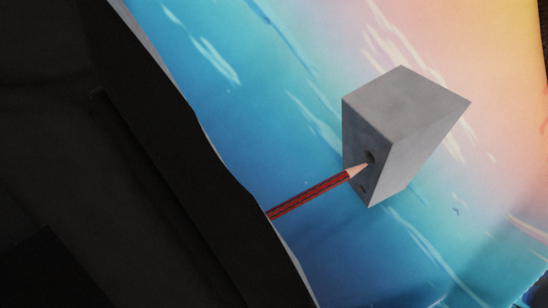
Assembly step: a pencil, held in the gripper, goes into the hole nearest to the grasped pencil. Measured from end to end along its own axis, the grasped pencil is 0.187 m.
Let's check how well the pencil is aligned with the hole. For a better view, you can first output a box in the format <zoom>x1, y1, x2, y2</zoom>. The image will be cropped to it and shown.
<zoom>320, 100, 420, 200</zoom>
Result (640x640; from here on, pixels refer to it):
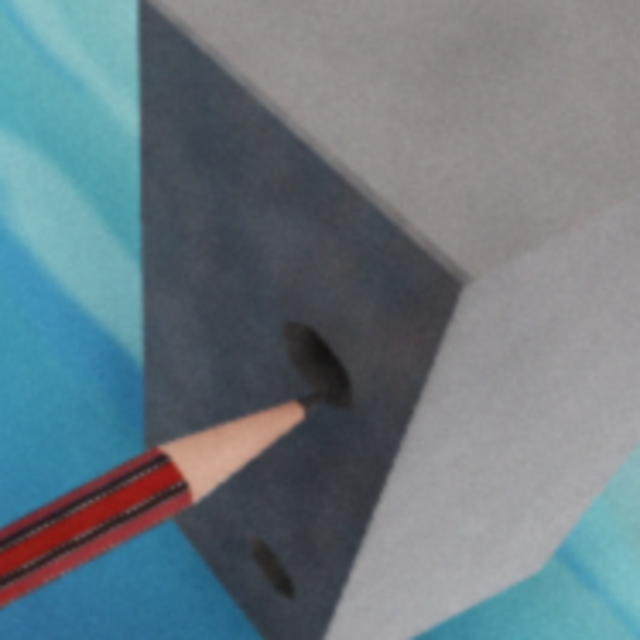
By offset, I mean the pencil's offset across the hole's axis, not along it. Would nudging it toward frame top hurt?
No
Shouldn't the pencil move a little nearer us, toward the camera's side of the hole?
No
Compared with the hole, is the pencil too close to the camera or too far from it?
Too close
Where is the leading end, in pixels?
[333, 390]
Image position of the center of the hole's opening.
[317, 364]
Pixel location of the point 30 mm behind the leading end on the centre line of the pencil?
[80, 525]
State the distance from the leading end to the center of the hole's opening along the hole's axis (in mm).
1.1 mm
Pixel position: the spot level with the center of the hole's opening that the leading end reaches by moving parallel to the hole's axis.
[343, 385]
